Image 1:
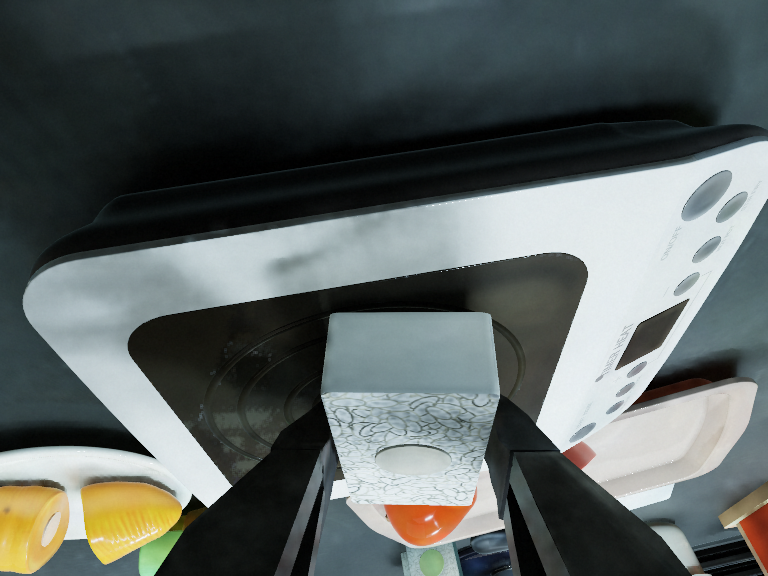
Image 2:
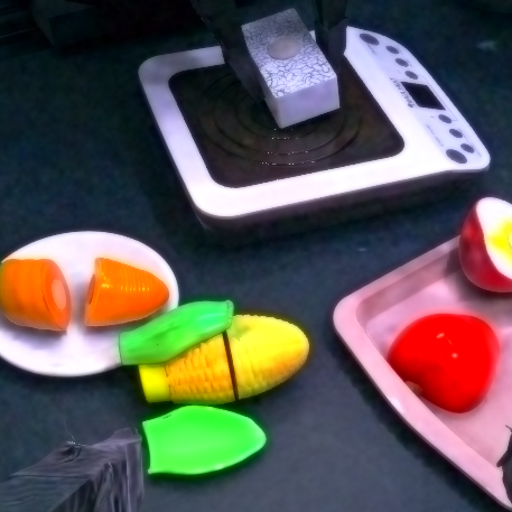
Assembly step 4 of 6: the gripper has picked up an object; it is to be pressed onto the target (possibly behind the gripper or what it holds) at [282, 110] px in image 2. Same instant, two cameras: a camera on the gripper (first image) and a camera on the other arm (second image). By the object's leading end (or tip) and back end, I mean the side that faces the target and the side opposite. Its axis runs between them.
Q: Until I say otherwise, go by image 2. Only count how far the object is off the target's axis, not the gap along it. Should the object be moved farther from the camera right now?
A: No
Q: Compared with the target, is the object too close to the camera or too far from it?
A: Too far
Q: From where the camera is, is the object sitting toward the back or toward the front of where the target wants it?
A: back
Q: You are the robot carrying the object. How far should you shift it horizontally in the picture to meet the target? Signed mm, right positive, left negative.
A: -3 mm
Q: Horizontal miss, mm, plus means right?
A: 3 mm
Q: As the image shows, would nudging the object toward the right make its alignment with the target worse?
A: Yes
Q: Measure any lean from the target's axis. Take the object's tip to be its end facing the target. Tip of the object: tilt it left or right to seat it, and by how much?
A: Left by 10°
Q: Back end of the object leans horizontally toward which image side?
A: Left
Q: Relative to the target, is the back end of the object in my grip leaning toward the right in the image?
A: No
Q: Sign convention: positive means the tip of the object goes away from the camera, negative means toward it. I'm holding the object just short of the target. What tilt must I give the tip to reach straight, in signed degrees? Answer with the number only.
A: -5
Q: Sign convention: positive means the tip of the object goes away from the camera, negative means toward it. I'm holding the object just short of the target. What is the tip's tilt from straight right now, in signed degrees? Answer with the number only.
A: 5
